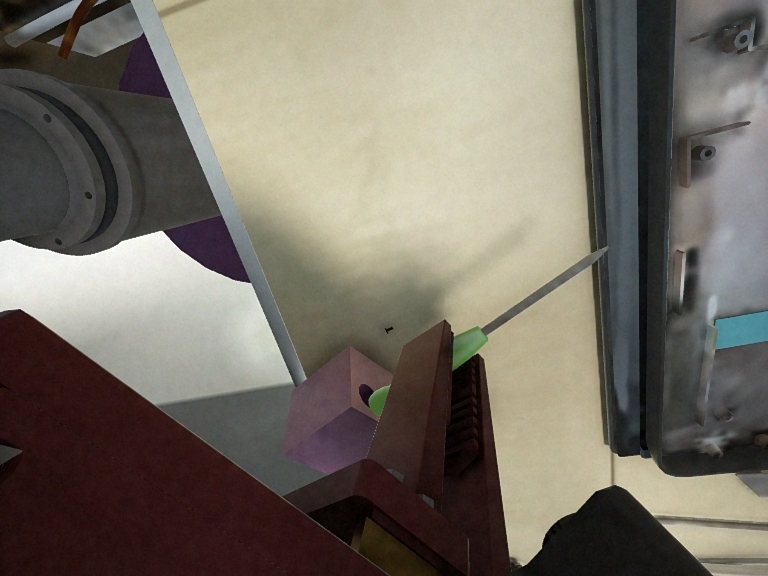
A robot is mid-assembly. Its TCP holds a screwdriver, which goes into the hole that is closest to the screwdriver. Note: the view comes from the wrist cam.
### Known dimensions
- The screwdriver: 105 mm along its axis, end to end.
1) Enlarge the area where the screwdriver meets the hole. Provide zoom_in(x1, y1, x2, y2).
zoom_in(300, 350, 410, 460)
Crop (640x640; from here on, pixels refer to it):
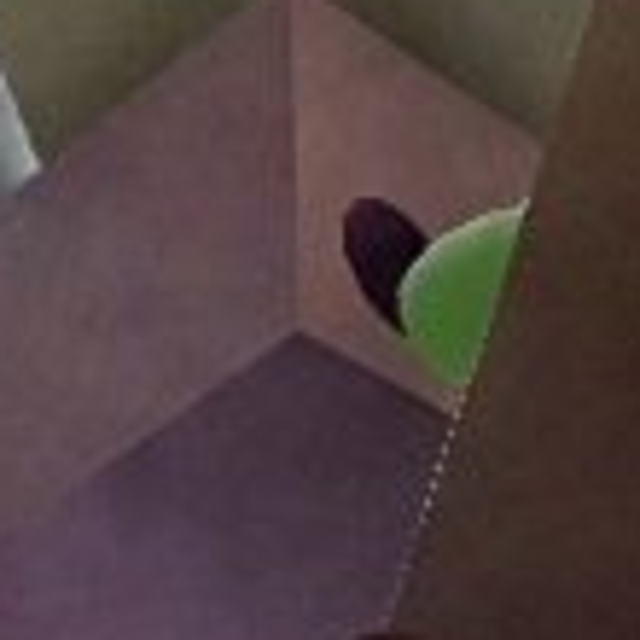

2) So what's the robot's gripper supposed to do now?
Move the screwdriver 5 mm toward the top of the picture and 10 mm further from the camera. Then guide it straight in.

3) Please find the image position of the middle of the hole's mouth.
(399, 269)

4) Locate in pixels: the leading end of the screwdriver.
(436, 329)

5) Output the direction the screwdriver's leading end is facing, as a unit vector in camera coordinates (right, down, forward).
[-0.73, 0.61, 0.33]

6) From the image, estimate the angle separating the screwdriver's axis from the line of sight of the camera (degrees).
58°

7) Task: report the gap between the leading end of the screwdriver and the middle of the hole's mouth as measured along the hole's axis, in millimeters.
6 mm

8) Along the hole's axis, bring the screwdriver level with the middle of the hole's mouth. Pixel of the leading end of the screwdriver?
(379, 368)

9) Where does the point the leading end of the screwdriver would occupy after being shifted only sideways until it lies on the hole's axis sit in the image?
(452, 231)
